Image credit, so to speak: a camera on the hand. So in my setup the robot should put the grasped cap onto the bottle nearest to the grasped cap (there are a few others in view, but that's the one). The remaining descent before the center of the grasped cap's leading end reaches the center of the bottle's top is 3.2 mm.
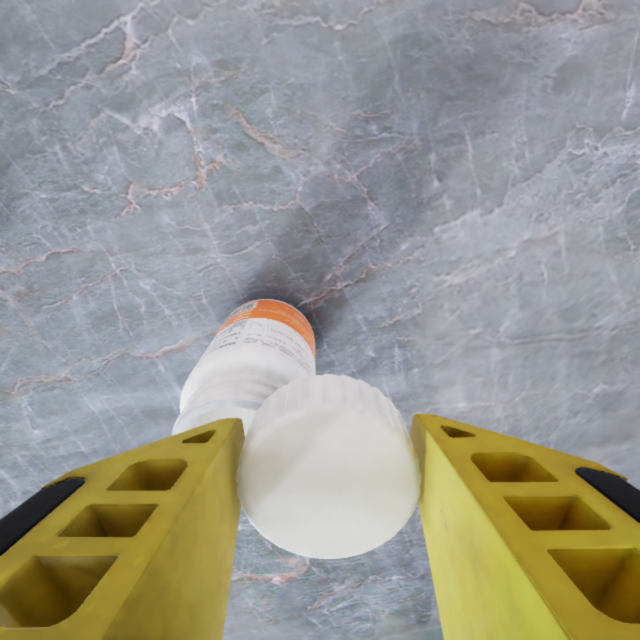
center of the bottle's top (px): (235, 457)
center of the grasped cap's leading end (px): (327, 447)
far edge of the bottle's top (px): (231, 508)
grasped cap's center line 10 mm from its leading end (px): (328, 473)
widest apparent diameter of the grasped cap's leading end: 161 px
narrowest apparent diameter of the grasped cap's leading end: 139 px
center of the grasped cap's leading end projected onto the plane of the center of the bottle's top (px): (327, 439)
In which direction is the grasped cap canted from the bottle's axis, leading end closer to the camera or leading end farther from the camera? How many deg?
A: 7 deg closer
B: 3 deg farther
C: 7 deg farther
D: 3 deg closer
B
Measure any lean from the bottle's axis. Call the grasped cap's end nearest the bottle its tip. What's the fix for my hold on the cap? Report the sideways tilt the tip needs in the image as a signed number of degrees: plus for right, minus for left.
-2°
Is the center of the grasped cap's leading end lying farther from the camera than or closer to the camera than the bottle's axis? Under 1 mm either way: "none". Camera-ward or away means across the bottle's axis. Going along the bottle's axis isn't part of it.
closer
